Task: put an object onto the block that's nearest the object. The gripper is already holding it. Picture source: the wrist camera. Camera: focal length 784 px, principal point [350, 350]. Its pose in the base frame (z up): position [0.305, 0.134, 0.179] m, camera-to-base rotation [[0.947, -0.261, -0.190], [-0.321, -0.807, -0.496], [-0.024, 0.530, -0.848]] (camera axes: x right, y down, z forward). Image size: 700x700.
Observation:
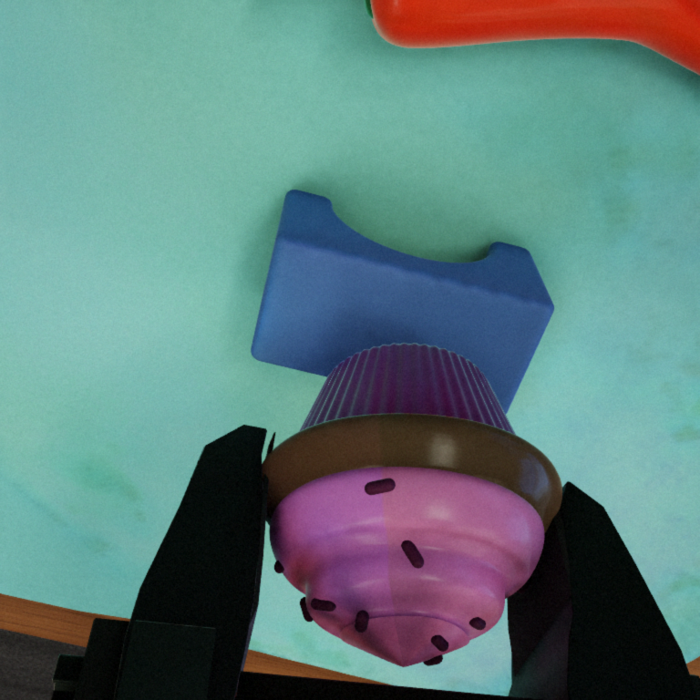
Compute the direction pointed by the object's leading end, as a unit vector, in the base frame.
[0.14, 0.32, -0.94]
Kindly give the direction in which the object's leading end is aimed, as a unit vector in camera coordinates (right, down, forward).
[0.05, -0.79, 0.61]
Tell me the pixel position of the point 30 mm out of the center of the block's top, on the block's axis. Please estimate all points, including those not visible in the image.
[406, 424]
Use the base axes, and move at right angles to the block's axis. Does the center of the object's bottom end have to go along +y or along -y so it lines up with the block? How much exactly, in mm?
+y, 0.4 mm
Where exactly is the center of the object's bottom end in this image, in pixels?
[406, 389]
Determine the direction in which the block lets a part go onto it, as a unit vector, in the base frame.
[0.00, 0.00, -1.00]
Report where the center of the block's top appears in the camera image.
[401, 336]
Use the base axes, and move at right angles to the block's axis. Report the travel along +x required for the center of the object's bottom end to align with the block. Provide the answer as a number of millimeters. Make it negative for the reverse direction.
-0.3
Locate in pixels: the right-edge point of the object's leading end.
[489, 388]
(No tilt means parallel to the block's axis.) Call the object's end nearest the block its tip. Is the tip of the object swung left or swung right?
It's swung right.
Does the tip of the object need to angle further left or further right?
Further left
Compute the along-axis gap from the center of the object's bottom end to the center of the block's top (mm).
18.7 mm
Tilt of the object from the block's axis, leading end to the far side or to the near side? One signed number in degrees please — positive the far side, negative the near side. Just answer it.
-20.1
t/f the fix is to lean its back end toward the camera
true
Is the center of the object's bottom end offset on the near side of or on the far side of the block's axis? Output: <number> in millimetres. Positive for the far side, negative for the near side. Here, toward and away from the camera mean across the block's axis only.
0.3
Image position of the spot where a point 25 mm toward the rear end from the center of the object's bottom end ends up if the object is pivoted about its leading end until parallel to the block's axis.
[412, 477]
